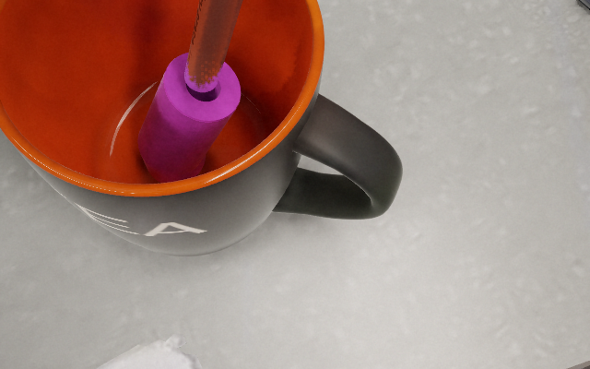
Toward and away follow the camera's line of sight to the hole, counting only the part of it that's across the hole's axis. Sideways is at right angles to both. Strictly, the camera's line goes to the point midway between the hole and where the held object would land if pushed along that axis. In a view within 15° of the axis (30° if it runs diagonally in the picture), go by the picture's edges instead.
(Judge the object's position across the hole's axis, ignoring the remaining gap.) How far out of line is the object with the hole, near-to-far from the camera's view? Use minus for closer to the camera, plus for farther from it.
-1.9 mm
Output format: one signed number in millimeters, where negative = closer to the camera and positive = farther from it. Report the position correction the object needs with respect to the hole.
1.9
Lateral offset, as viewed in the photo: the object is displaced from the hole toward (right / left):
Left
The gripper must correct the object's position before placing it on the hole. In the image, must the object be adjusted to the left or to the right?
To the right
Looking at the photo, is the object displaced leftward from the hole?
Yes
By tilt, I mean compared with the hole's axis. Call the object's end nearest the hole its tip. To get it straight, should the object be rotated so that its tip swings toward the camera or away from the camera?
Toward the camera
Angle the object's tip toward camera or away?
toward
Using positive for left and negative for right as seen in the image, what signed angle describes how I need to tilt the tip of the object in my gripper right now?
6°
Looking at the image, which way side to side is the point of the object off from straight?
Right
